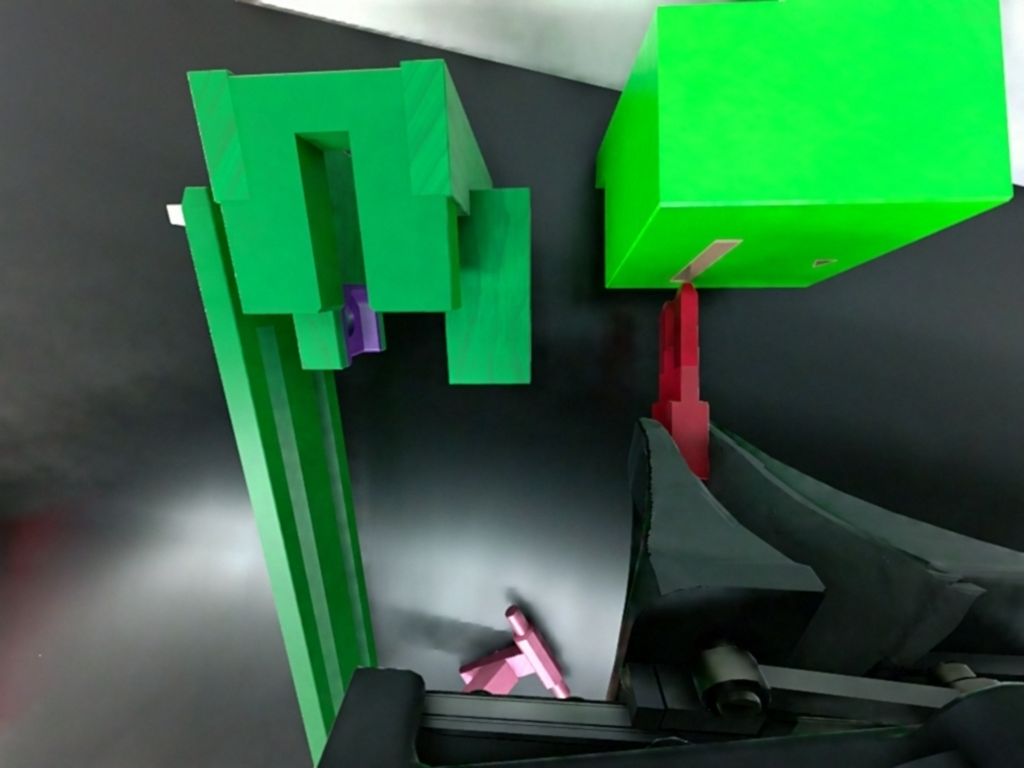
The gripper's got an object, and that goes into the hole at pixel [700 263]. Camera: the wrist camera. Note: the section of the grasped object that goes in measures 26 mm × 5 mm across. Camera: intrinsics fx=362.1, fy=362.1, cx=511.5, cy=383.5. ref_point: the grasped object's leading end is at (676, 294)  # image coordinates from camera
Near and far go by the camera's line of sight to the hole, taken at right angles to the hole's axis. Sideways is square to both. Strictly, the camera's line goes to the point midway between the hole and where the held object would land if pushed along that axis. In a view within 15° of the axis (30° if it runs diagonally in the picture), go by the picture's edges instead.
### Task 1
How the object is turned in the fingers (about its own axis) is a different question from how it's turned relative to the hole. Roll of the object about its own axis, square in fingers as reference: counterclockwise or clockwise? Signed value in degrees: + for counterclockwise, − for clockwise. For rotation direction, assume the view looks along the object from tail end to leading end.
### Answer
+6

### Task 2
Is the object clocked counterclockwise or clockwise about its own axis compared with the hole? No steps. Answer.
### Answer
counterclockwise

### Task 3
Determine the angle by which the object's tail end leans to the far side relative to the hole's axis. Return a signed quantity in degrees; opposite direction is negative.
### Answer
-1

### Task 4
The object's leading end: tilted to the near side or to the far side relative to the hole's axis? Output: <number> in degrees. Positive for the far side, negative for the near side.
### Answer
+1

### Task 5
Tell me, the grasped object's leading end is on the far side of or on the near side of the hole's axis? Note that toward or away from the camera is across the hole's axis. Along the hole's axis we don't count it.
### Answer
far side

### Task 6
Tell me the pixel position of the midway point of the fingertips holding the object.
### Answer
(672, 443)

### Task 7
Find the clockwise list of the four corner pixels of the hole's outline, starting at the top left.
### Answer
(671, 280), (714, 242), (738, 242), (690, 279)

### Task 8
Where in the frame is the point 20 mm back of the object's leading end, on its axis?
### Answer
(676, 353)

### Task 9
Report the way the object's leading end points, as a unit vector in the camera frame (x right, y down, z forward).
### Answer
[0.02, -1.00, 0.07]

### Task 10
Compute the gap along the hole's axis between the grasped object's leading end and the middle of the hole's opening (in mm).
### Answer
3

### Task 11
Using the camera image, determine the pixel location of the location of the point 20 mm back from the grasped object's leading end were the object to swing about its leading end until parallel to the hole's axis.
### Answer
(677, 354)

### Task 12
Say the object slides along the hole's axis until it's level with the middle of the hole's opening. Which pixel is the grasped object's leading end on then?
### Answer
(676, 285)

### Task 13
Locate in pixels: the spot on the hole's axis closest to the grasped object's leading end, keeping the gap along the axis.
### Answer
(701, 274)
